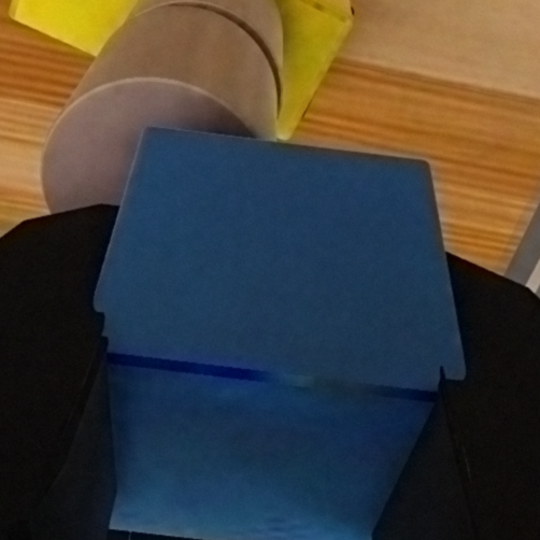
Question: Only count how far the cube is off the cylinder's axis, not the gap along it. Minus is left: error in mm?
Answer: 14.1 mm

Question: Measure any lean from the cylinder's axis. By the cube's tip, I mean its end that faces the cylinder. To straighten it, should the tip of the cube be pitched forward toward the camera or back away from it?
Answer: The tip should be pitched back away from the camera.
